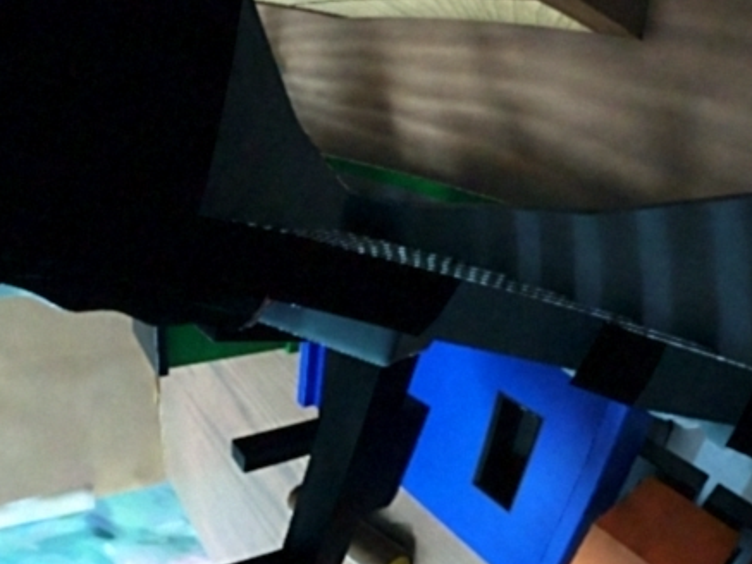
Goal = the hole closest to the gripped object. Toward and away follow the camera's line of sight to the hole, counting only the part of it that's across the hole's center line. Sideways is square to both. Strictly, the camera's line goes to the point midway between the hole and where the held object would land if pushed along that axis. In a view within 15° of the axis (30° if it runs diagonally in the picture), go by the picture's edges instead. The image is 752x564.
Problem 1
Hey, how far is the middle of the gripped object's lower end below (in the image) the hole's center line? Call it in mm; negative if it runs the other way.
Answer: -9
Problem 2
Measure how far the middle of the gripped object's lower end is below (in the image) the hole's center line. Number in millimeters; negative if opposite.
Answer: -9
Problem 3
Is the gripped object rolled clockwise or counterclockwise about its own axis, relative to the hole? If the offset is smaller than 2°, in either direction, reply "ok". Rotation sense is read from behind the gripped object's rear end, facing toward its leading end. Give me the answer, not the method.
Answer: ok
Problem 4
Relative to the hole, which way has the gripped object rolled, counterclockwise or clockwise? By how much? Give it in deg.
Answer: 0°
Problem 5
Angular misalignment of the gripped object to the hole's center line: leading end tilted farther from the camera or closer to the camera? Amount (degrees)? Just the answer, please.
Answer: Farther, 14°
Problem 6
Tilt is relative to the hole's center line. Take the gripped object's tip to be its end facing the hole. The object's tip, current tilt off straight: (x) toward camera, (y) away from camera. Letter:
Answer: y
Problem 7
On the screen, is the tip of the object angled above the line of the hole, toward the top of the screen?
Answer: No
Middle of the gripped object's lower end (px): (400, 445)
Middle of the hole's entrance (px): (505, 454)
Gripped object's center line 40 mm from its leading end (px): (188, 488)
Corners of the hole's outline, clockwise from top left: (500, 396), (538, 420), (507, 508), (475, 482)
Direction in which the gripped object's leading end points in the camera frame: [0.73, 0.02, 0.68]
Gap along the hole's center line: 24 mm
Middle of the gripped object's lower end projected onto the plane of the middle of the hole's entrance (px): (490, 412)
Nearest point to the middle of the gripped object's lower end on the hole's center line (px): (416, 494)
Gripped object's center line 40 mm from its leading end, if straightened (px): (172, 514)
